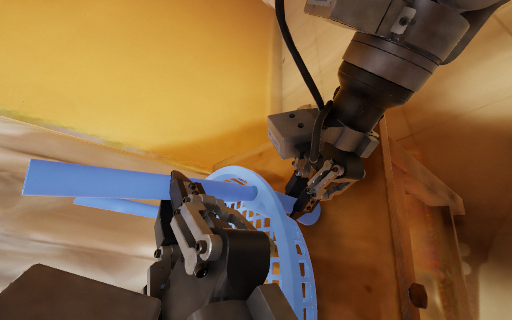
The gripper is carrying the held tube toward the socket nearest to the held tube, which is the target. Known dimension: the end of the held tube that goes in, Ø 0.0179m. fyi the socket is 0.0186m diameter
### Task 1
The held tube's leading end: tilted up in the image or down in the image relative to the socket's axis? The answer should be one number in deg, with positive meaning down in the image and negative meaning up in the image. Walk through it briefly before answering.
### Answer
Leading end at [249, 193]
50 mm back along its center line: [214, 190]
If it were straight, that would be at [211, 181]
The difference has a component of 7.5 px down in the image
At about 0.98 px/mm, that's 7.5 / 0.98 = 7.7 mm
Its rear end leans asin(7.7 / 50) = 9° that way, so its leading end points up in the image
Final answer: -9
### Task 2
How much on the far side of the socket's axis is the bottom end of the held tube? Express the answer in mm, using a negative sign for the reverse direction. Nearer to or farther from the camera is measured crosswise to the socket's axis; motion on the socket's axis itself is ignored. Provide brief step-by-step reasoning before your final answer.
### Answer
Leading end at [249, 193], socket at [252, 193]
Gap along the axis ≈ 3.3 mm
Pushed straight in, it lands at [251, 194]
Its miss has a component of 1.0 px away from the camera
Scale that way ≈ 0.48 px/mm
Offset = 1.0 / 0.48 = 2.1 mm
Final answer: 2.1
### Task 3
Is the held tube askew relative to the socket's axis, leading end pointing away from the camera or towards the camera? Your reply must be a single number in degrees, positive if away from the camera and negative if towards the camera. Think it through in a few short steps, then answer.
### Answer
If it were straight, the held tube would be seen about 56° from end-on
It's seen about 44° from end-on
Its rear end leans 56 - 44 = 12° towards the camera, so its leading end points away from the camera
Final answer: 12
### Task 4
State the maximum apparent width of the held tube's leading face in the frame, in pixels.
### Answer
15 px
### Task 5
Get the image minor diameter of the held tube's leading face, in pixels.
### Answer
11 px
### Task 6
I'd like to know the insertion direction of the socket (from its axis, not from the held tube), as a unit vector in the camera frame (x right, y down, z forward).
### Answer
[0.78, 0.33, 0.54]
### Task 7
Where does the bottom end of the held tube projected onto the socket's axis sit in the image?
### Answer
[250, 192]
